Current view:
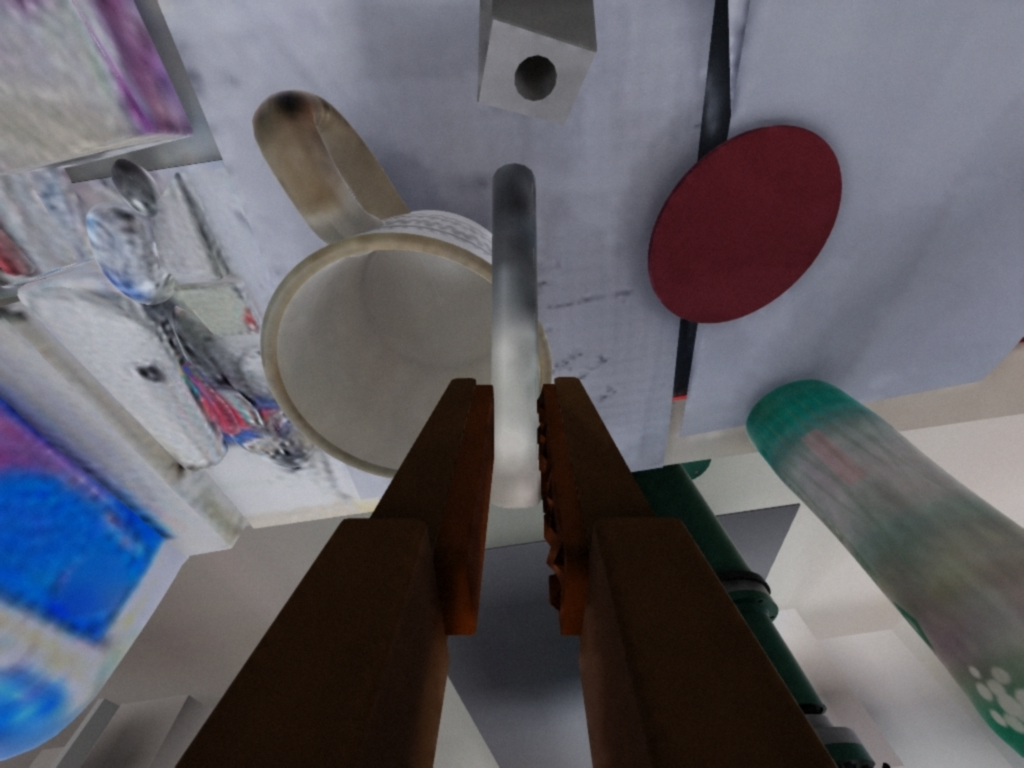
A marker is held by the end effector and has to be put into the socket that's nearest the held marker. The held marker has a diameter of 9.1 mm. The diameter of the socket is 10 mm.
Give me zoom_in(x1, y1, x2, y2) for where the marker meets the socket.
zoom_in(280, 0, 760, 480)
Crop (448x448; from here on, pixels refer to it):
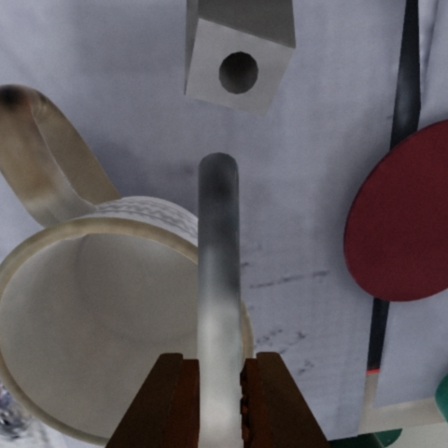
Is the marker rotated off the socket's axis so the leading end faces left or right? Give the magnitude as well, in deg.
right, 0.2°
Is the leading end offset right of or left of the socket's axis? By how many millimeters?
left, 5.1 mm
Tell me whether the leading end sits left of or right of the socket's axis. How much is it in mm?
left, 5.1 mm
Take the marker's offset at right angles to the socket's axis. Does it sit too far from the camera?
No.
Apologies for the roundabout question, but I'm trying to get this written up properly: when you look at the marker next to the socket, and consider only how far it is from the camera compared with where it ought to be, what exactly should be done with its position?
Move it farther from the camera
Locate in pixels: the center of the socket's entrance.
(238, 74)
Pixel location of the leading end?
(218, 165)
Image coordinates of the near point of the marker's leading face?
(217, 149)
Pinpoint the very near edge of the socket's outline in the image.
(238, 51)
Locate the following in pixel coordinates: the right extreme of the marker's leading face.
(238, 164)
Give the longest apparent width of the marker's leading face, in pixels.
40 px
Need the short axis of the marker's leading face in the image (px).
30 px
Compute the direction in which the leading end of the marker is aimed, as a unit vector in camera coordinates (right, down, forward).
[0.00, -0.99, 0.16]
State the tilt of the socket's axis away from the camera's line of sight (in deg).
36.0°
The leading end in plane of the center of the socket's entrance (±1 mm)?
no
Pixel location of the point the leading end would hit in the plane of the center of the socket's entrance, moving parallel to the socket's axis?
(217, 62)
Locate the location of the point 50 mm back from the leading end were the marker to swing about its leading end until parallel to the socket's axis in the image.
(219, 389)
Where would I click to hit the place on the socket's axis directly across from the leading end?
(241, 174)
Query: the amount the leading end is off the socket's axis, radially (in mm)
5.9 mm
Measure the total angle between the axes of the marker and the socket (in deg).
4.4°
